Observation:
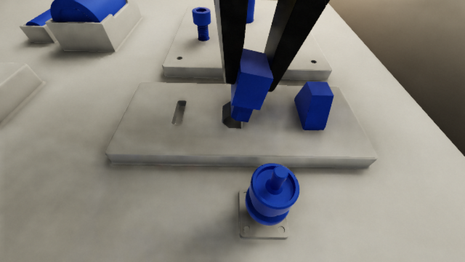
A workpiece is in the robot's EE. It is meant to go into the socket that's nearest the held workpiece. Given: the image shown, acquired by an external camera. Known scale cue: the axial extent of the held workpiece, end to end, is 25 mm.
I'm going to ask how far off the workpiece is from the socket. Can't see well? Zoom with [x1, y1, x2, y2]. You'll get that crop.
[190, 40, 310, 160]
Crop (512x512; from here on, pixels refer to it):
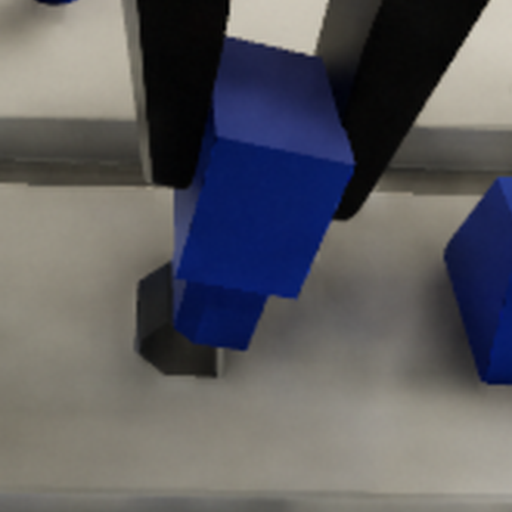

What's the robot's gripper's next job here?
Tilt the workpiece's upper end 12° left and 5° to the near side, pivoting on its bottom. Move the workpiece 3 mm left. Then slide it straight in.
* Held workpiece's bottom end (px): (207,296)
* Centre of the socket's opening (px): (180,315)
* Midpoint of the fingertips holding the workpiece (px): (254,204)
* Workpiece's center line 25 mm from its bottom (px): (274,95)
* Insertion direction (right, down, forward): [-0.02, 0.63, 0.77]
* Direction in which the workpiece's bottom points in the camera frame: [-0.23, 0.68, 0.70]
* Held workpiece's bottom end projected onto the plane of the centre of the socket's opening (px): (206,312)
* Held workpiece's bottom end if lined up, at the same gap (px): (181,298)
